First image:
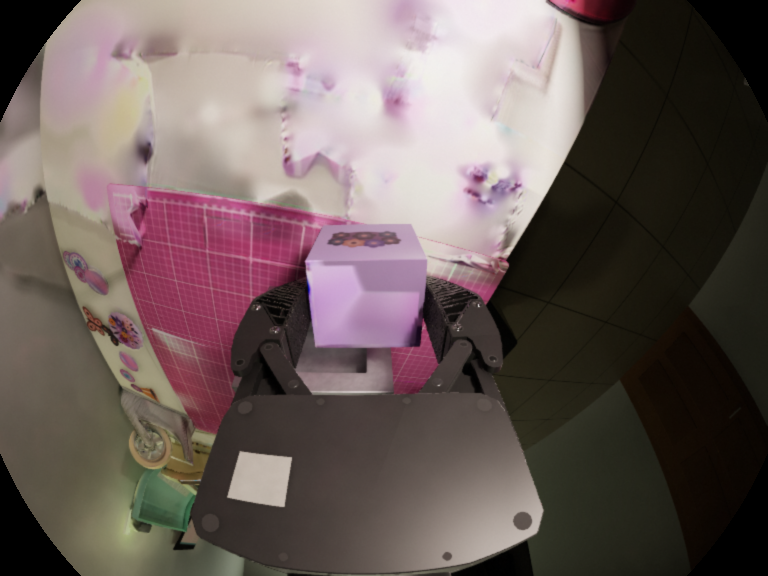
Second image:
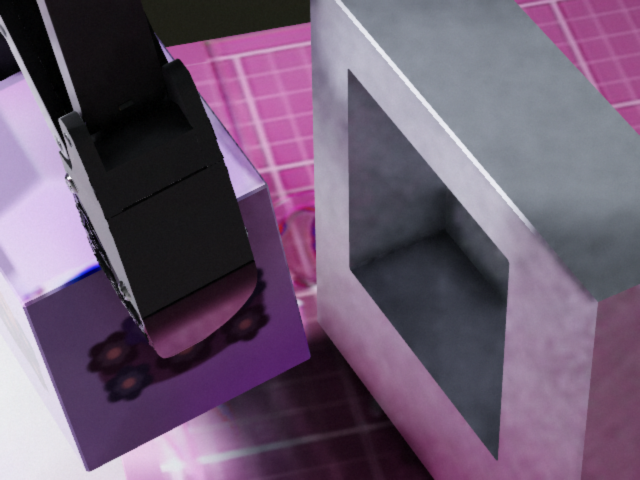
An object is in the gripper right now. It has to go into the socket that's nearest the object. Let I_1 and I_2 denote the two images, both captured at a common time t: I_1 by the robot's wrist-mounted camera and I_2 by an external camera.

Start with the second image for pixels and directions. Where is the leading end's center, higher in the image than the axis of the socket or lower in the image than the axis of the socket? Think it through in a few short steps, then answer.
Leading end at x=227, y=184, socket at x=423, y=265
Gap along the axis ≈ 31.9 mm
Pushed straight in, it lands at x=345, y=138
Its miss has a component of 146.7 px up in the image
Scale that way ≈ 4.2 px/mm
Offset = 146.7 / 4.2 = 34.9 mm
So: higher

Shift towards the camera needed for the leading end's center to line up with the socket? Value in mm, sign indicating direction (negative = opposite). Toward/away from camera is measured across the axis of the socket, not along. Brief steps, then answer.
The second image: leading end at x=227, y=184, socket at x=423, y=265
The first image: leading end at x=367, y=319, socket at x=323, y=338
Let g be the gap along the axis, d the offset away from the second image's camera, and s the offset downward in the second image
s ≈ -34.9 mm
In the second image it looks 35.4 mm out along the axis: 0.93 g + 0.36 d + 0.01 s = 35.4
In the first image it looks 33.9 mm across the axis (right is positive): 0.82 d - 0.57 s = 33.9
Solving: g = 31.8 mm, d = 17.1 mm
So: 17.1

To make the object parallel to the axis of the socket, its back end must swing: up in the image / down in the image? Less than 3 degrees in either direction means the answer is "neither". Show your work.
Leading end at x=227, y=184
50 mm back along its center line: x=40, y=281
If it were straight, that would be at x=34, y=259
The difference has a component of 22.0 px down in the image
At about 4.32 px/mm, that's 22.0 / 4.32 = 5.1 mm
Its back end leans asin(5.1 / 50) = 6° that way, so its leading end points up in the image
So: up

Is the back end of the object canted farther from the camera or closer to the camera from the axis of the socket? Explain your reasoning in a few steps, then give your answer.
If it were straight, the object would be seen about 73° from end-on
It's seen about 79° from end-on
Its back end leans 79 - 73 = 6° farther from the camera, so its leading end points closer to the camera
So: farther
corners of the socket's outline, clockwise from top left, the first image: x=289, y=310, x=366, y=310, x=366, y=372, x=273, y=371
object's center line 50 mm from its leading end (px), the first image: x=365, y=254
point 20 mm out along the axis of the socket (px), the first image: x=320, y=321
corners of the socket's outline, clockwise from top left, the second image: x=347, y=66, x=509, y=261, x=497, y=462, x=349, y=268
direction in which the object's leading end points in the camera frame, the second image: [0.86, -0.46, 0.21]
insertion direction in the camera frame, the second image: [0.88, -0.35, 0.32]
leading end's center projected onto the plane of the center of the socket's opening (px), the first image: x=368, y=347

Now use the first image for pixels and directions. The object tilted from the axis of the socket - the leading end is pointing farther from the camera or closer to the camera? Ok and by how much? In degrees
closer, 9 degrees

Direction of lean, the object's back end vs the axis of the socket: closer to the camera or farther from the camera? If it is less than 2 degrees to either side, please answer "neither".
farther
